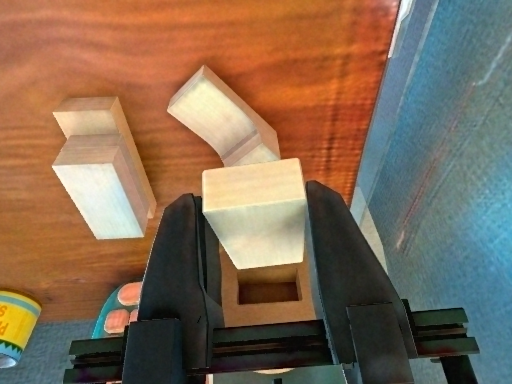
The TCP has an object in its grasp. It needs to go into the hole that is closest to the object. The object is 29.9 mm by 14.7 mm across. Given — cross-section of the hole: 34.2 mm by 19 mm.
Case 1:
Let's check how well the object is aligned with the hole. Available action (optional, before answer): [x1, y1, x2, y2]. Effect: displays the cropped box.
[170, 70, 440, 340]
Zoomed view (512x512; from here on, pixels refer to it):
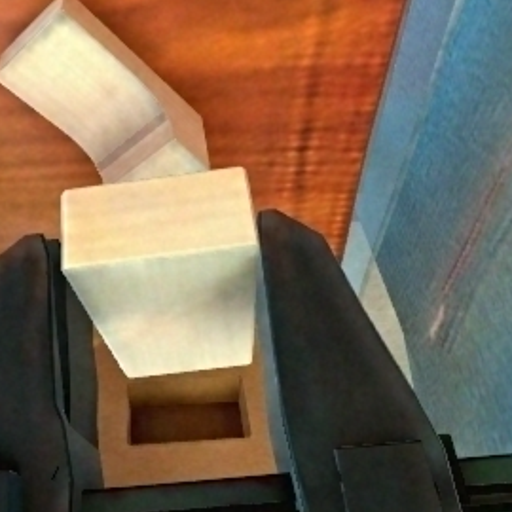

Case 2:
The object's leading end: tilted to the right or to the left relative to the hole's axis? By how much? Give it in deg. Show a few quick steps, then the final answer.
Leading end at [186, 342]
50 mm back along its center line: [163, 248]
If it were straight, that would be at [185, 186]
The difference has a component of 21.2 px to the left
At about 5.7 px/mm, that's 21.2 / 5.7 = 3.7 mm
Its rear end leans asin(3.7 / 50) = 4° that way, so its leading end points to the right
Final answer: 4° right

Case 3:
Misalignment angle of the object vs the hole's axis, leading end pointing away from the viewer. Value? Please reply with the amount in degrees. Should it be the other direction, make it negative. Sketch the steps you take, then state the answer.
If it were straight, the object would be seen about 34° from end-on
It's seen about 19° from end-on
Its rear end leans 34 - 19 = 15° toward the viewer, so its leading end points away from the viewer
Final answer: 15

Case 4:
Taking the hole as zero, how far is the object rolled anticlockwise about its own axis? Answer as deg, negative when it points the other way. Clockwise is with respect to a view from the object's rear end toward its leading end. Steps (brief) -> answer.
Across its leading end, its midline runs from [125, 349] to [247, 335]
Matched to the hole, that would run from [125, 348] to [247, 335]
So it's rolled about 1° anticlockwise
Final answer: 1

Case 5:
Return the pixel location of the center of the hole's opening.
[186, 409]

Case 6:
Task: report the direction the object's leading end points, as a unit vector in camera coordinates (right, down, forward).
[0.11, 0.48, 0.87]

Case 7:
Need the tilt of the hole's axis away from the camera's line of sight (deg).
28

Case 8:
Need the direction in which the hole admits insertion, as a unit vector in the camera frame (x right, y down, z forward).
[0.03, 0.70, 0.71]

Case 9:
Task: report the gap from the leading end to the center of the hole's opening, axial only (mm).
33.6

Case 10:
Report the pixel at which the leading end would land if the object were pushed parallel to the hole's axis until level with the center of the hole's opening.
[186, 409]
